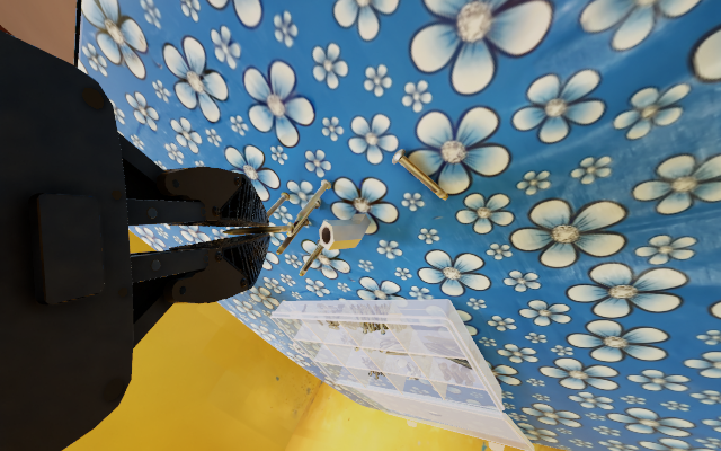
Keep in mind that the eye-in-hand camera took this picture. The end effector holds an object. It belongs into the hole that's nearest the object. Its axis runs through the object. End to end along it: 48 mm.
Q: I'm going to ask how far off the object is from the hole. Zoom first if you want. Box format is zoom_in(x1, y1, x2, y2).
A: zoom_in(250, 150, 370, 270)
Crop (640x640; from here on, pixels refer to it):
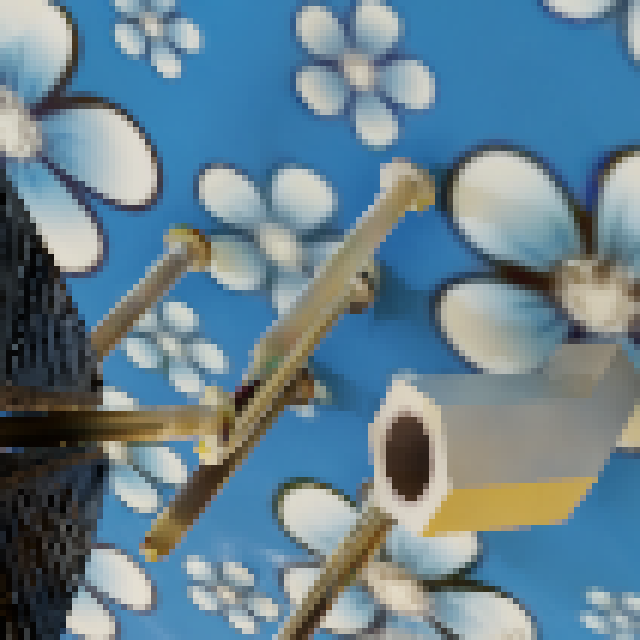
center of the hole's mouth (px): (407, 457)
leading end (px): (231, 417)
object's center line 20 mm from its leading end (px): (85, 426)
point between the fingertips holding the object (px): (71, 427)
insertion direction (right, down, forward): [0.79, -0.04, 0.62]
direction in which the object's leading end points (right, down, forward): [0.83, -0.05, 0.56]
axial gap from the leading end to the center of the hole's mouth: 2.70 cm
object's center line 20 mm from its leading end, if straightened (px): (88, 424)
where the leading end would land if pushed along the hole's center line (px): (399, 409)
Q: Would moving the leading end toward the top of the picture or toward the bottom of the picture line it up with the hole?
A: down
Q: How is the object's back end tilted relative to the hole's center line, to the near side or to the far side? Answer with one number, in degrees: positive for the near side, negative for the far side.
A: -4
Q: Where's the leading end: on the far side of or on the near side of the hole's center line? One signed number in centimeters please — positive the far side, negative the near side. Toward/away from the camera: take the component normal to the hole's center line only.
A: 0.16
